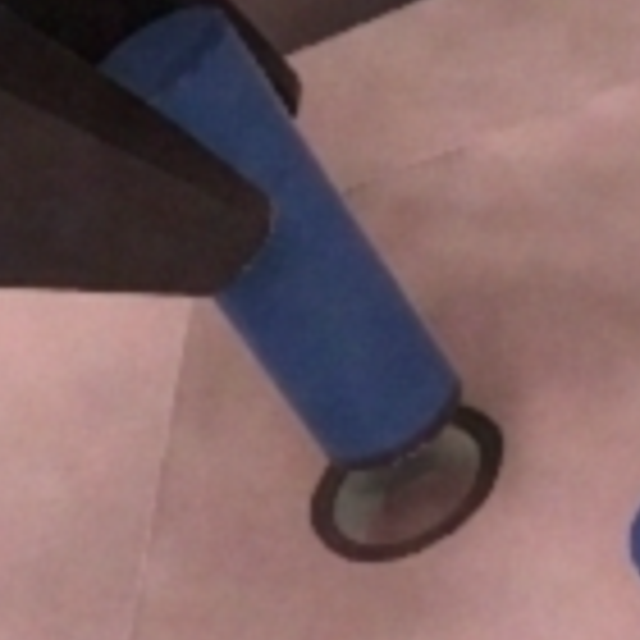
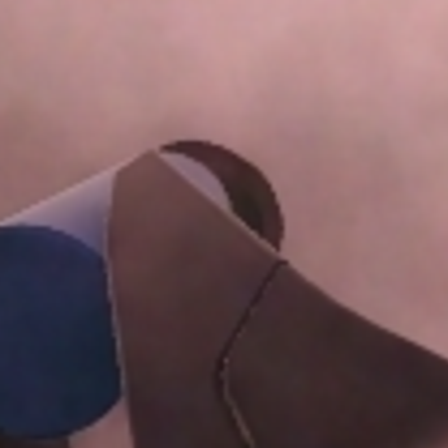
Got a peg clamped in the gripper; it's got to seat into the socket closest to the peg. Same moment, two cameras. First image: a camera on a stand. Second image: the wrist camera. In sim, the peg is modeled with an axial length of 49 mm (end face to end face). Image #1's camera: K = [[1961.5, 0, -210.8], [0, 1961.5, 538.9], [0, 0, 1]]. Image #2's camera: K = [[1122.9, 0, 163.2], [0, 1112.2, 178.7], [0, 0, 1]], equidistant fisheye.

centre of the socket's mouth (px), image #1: (403, 482)
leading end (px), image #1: (392, 417)
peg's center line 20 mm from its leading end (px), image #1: (300, 282)
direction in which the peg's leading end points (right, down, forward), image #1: [0.60, 0.65, 0.46]
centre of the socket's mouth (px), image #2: (193, 231)
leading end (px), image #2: (163, 221)
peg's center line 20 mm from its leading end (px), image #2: (121, 255)
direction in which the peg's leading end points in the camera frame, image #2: [0.20, -0.13, 0.97]
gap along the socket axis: 9 mm
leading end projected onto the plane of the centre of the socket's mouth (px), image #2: (174, 213)
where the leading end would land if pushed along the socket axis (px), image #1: (430, 470)
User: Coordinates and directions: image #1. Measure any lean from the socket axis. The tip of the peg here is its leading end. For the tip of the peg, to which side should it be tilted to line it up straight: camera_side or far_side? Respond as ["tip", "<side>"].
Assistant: ["tip", "far_side"]
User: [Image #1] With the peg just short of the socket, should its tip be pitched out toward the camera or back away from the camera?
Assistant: Back away from the camera
